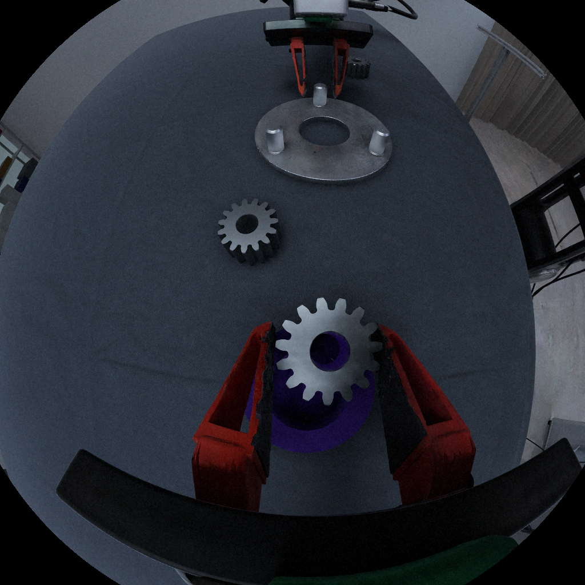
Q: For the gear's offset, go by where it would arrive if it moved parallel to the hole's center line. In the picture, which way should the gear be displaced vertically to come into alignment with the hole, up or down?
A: Down
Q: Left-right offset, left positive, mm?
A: -8 mm
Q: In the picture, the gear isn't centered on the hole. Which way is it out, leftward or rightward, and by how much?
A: Rightward, 8 mm
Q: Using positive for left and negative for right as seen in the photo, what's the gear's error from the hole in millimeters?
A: -8 mm
